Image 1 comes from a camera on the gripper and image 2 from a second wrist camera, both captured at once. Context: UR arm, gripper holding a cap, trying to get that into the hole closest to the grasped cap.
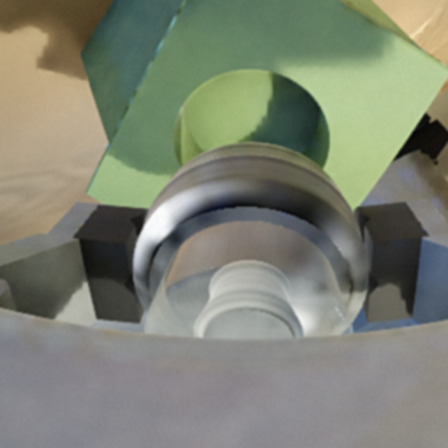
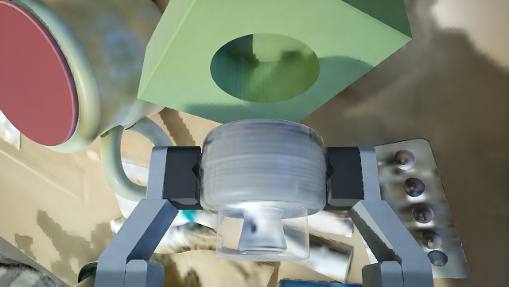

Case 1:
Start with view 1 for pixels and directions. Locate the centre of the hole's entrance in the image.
(251, 144)

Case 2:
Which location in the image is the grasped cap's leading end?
(252, 230)

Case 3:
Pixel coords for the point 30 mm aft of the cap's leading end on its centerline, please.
(249, 320)

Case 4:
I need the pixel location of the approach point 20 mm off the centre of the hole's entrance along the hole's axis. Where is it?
(249, 181)

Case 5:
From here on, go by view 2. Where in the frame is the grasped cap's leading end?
(263, 141)

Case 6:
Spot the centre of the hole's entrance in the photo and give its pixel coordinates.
(264, 72)

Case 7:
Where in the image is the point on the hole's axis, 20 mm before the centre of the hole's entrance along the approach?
(264, 117)

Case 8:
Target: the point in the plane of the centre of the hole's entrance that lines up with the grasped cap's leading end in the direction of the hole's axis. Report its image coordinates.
(263, 64)

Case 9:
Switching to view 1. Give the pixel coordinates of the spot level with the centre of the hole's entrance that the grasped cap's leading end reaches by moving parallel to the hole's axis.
(254, 159)

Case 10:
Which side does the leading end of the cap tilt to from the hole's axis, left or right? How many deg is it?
right, 1 deg

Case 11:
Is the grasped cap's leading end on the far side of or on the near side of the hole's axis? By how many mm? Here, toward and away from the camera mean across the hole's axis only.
far side, 4.6 mm

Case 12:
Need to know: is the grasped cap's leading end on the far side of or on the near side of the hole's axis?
far side

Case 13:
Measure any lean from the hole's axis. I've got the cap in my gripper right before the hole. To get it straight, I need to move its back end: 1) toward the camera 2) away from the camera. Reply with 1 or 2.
2

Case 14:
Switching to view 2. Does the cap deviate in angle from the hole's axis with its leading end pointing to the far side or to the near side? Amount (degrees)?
near side, 7 deg

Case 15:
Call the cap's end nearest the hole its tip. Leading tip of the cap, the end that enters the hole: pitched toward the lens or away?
Toward the lens
